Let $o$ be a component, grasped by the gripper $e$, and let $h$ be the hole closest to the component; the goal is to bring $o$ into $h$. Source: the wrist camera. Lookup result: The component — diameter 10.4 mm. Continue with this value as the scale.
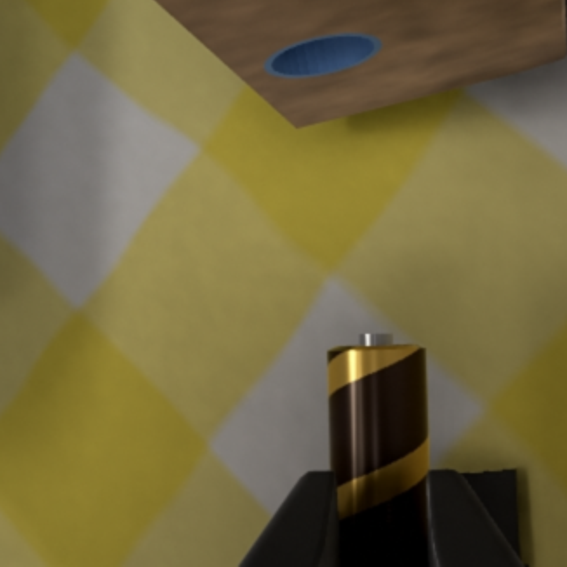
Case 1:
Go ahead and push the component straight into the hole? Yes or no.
No. Tilt the component's tail end 10° right and 4° toward the camera, pivoting on its leading end. Shift the component 1 mm right and 2 mm away from the camera. Then slide it straight in.
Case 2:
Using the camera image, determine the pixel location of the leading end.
[376, 333]
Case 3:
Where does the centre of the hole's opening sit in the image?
[323, 56]
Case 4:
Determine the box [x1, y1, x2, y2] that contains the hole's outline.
[271, 36, 374, 75]
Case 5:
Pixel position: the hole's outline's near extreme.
[319, 39]
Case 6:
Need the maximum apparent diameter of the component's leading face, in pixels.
94
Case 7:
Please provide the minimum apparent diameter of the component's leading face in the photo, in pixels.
1
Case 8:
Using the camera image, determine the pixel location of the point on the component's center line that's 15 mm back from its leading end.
[380, 481]
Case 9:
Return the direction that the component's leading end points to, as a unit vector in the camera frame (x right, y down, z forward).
[-0.03, -0.99, 0.16]
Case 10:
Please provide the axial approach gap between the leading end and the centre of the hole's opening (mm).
32
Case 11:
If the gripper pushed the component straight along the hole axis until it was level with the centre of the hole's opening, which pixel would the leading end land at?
[317, 52]
